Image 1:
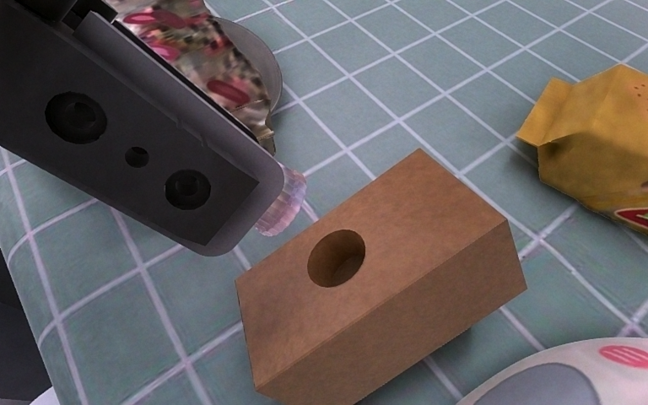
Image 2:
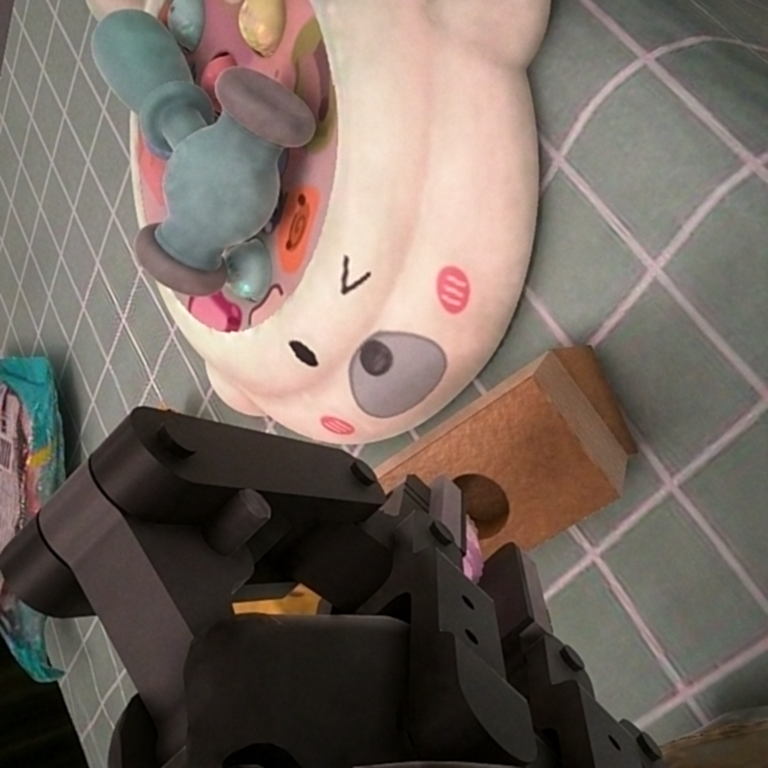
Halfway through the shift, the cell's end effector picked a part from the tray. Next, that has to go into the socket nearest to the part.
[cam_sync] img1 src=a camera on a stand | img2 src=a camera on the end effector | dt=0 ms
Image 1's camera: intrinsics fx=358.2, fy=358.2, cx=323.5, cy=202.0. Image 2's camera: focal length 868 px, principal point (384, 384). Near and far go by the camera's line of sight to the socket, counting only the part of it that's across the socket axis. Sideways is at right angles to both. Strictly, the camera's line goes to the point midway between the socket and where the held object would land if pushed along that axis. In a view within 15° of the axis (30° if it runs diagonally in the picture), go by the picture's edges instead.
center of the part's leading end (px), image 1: (285, 205)
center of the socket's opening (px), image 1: (335, 257)
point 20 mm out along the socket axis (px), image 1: (297, 216)
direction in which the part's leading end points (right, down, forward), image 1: [0.74, 0.47, 0.48]
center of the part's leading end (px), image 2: (443, 537)
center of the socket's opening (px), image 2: (474, 506)
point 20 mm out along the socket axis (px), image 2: (457, 535)
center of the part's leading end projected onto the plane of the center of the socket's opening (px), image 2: (467, 499)
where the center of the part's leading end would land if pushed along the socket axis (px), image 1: (339, 263)
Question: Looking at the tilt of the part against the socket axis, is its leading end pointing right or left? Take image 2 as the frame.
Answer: left
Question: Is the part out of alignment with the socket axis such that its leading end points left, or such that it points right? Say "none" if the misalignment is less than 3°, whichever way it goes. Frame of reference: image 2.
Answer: left
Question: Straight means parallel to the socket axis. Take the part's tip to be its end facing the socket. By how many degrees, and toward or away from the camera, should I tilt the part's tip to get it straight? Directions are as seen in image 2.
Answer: 12.8 degrees, toward the camera.
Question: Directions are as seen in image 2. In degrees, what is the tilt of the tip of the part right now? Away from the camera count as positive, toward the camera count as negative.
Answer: +12.8°
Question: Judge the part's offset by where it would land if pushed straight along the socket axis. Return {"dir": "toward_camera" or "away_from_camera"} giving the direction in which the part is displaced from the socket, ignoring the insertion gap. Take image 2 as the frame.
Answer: {"dir": "toward_camera"}
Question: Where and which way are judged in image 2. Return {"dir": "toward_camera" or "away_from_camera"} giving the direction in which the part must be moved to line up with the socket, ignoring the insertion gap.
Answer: {"dir": "away_from_camera"}
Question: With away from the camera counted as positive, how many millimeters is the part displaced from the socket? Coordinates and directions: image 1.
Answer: -2.7 mm
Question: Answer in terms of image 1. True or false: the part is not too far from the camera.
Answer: True
